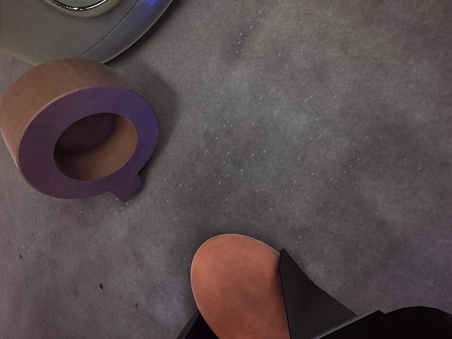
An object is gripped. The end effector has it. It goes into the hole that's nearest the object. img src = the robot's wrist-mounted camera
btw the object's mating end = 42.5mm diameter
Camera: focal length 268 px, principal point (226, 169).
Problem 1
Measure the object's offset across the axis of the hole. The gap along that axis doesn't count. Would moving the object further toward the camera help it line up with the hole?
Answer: Yes

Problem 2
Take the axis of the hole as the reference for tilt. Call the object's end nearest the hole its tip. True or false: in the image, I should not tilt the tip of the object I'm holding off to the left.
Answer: True

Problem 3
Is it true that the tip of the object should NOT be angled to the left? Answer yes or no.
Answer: yes

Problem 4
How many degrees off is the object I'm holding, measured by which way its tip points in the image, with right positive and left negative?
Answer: -8°

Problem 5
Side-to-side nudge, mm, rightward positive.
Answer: -8.9 mm

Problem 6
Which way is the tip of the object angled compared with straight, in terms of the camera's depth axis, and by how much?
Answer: Toward the camera, 24°

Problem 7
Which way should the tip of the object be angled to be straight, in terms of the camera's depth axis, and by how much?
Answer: Away from the camera, 24°

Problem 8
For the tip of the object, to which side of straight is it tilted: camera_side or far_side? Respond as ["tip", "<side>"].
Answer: ["tip", "camera_side"]
